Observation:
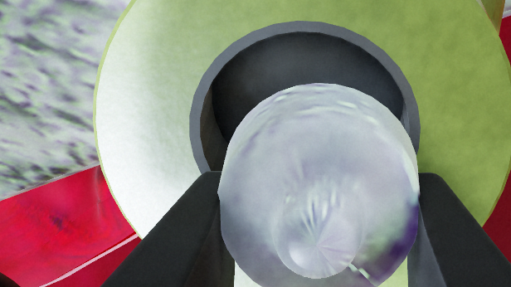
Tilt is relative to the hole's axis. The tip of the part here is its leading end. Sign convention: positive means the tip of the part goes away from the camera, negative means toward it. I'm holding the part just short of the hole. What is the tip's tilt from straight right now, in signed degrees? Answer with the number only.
4.7
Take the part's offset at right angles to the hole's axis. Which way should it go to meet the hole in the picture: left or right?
Left
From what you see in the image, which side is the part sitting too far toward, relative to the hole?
The right
